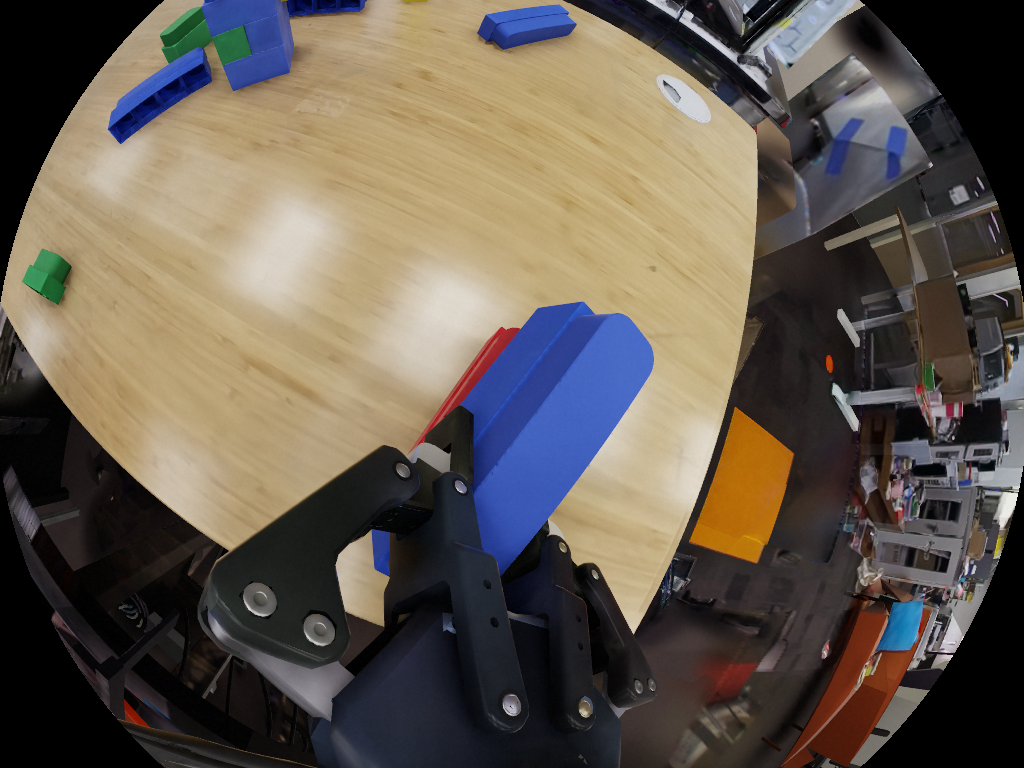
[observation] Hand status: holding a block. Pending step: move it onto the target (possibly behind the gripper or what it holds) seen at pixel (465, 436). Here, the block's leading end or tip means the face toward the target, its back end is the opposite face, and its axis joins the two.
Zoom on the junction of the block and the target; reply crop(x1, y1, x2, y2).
crop(260, 250, 700, 690)
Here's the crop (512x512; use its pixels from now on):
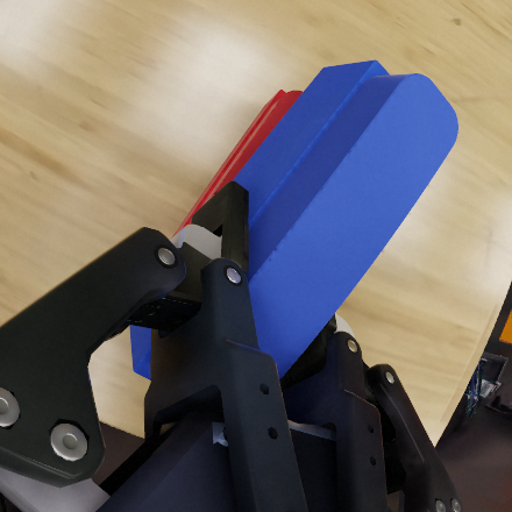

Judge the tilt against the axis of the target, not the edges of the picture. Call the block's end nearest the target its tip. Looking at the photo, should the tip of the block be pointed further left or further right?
It should be pointed further right.

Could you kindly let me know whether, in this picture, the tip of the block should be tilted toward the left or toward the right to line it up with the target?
The tip should be tilted toward the right.

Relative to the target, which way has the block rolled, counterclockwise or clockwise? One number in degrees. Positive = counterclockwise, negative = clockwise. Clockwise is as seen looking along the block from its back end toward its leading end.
-3

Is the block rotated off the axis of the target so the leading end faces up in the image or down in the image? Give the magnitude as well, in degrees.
11 degrees up

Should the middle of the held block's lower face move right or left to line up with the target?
Left

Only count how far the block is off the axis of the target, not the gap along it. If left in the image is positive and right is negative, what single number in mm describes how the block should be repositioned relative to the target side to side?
+4.4 mm

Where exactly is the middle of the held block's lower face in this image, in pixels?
[254, 214]

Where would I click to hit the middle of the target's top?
[238, 216]

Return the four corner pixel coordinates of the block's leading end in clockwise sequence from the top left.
[324, 66], [372, 116], [190, 351], [127, 316]

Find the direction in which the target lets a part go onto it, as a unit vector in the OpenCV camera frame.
[-0.26, 0.08, 0.96]

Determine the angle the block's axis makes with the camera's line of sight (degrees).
23

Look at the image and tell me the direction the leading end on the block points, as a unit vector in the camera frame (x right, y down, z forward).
[-0.38, -0.12, 0.92]

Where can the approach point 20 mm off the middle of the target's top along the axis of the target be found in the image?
[245, 220]

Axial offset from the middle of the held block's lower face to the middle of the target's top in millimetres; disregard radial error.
Hard to tell from nearly end-on: roughly 7 to 26 mm. A look from the side would help.

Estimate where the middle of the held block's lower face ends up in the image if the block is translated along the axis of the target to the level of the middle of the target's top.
[249, 212]
